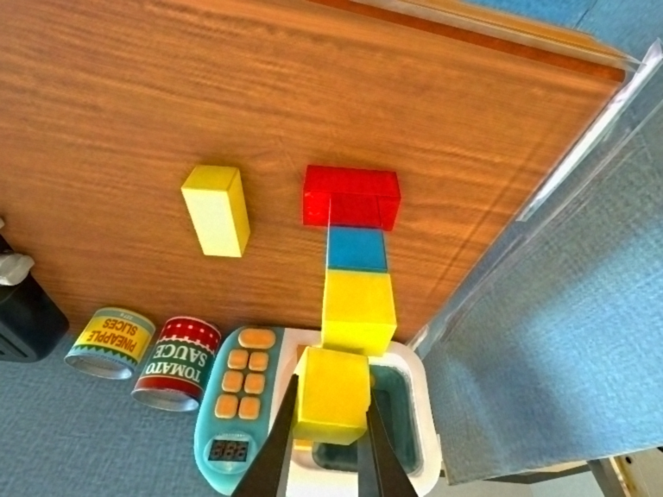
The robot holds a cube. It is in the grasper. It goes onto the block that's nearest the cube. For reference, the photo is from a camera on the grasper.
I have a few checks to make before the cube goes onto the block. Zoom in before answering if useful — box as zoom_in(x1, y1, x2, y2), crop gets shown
zoom_in(240, 277, 460, 497)
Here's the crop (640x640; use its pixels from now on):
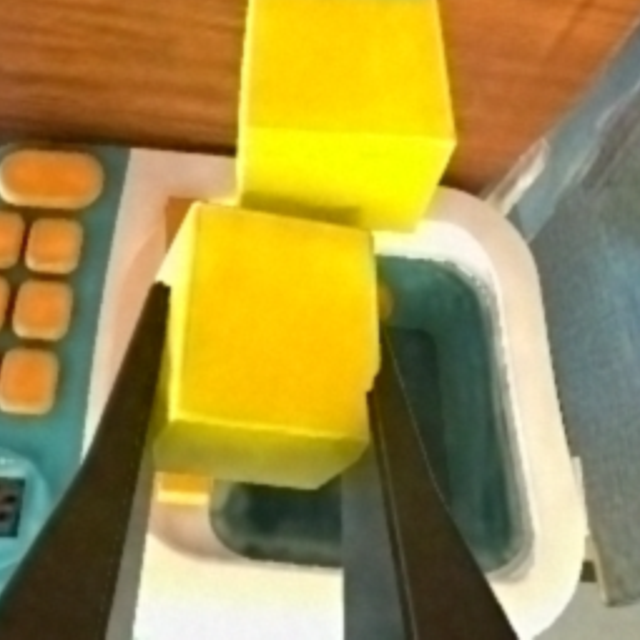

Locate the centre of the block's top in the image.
[336, 187]

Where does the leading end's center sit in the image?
[260, 252]

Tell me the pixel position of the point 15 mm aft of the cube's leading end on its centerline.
[256, 349]

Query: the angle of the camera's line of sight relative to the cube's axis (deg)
67°

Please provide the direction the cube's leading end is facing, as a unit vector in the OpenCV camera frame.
[0.04, -0.71, 0.70]

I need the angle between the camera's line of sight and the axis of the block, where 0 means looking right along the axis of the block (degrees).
62°

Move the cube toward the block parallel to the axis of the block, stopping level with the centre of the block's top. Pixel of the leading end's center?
[261, 232]

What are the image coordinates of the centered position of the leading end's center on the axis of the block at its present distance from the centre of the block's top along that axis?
[337, 207]

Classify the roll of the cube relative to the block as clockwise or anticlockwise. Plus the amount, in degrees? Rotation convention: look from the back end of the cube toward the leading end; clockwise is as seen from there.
clockwise, 12°

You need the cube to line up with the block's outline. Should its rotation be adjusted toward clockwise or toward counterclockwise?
It should be adjusted toward counterclockwise.

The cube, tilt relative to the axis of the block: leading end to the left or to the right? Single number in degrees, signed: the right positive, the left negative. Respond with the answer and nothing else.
0

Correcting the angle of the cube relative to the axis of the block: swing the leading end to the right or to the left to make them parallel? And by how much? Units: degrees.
0°

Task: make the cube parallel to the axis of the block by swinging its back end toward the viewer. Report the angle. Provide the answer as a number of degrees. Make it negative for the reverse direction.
1

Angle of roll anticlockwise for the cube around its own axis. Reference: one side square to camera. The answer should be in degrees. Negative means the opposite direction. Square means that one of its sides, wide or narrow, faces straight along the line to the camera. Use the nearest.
-15

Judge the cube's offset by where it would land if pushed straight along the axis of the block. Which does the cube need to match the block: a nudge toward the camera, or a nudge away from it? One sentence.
It needs a nudge toward the camera.

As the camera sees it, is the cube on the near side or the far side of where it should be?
the far side

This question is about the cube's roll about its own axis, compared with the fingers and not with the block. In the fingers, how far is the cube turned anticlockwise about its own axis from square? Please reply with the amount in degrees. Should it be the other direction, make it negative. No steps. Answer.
-12

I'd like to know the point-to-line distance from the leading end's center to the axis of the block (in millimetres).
20.0 mm
